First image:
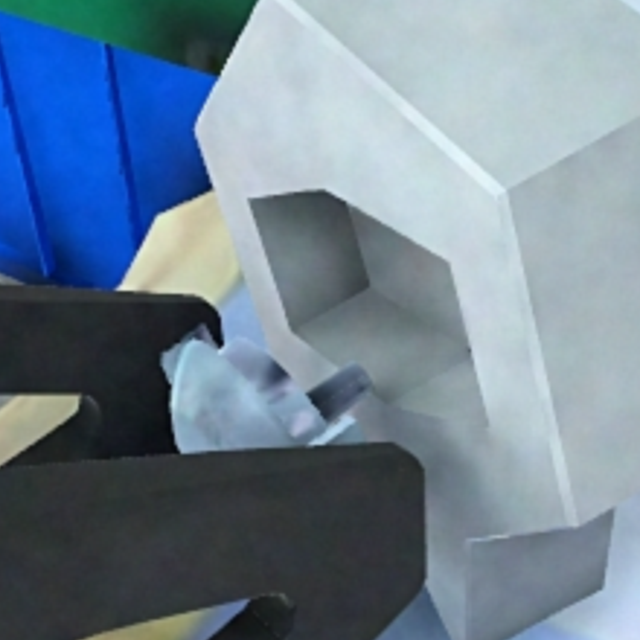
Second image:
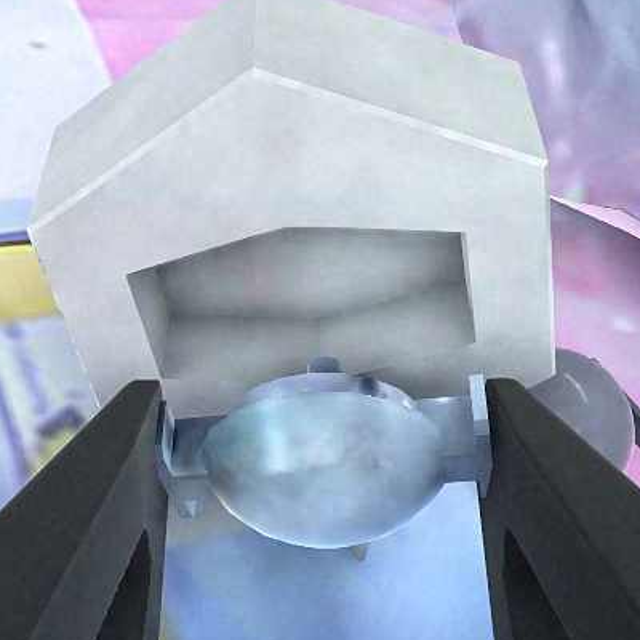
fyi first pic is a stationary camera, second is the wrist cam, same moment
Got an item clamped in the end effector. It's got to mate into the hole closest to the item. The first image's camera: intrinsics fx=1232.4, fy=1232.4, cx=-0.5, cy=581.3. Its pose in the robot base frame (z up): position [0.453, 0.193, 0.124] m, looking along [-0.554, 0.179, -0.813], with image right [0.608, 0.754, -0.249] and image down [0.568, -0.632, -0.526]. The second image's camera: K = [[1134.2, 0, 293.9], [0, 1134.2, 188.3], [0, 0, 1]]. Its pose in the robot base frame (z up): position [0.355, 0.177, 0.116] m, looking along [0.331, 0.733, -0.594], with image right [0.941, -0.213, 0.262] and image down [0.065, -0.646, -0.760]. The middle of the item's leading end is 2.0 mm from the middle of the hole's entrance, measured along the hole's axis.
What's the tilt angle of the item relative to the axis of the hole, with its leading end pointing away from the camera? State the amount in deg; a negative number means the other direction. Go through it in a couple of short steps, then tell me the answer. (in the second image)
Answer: Leading end at (324, 365)
10 mm back along its center line: (325, 450)
If it were straight, that would be at (326, 441)
The difference has a component of 10.6 px farther from the camera
At about 6.59 px/mm, that's 10.6 / 6.59 = 1.6 mm
Its tail end leans asin(1.6 / 10) = 9° that way, so its leading end points closer to the camera
Answer: -9
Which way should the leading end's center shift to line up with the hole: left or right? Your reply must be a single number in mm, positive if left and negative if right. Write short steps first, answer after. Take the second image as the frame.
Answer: Leading end at (324, 365), hole at (305, 309)
Gap along the axis ≈ 2.0 mm
Pushed straight in, it lands at (324, 351)
Its miss has a component of 18.4 px right
Scale that way ≈ 9.57 px/mm
Offset = 18.4 / 9.57 = 1.9 mm
Answer: +1.9
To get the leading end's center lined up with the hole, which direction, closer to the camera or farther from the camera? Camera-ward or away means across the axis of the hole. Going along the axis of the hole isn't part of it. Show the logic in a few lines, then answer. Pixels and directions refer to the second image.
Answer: The second image: leading end at (324, 365), hole at (305, 309)
The first image: leading end at (362, 376), hole at (357, 302)
Let g be the gap along the axis, d the offset away from the second image's camera, and s the offset to the right in the second image
s ≈ 1.9 mm
In the second image it looks 5.9 mm out along the axis: 0.7 g + 0.72 d - 0.01 s = 5.9
In the first image it looks 6.3 mm across the axis (down is positive): 0.82 d + 0.57 s = 6.3
Solving: g = 1.9 mm, d = 6.4 mm
Answer: closer
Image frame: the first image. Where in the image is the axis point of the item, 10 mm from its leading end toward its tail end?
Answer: (275, 439)
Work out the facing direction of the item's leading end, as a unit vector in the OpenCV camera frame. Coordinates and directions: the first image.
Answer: [0.80, -0.59, -0.06]
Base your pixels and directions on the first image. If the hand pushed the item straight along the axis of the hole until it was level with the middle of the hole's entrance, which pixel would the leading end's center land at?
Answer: (380, 365)
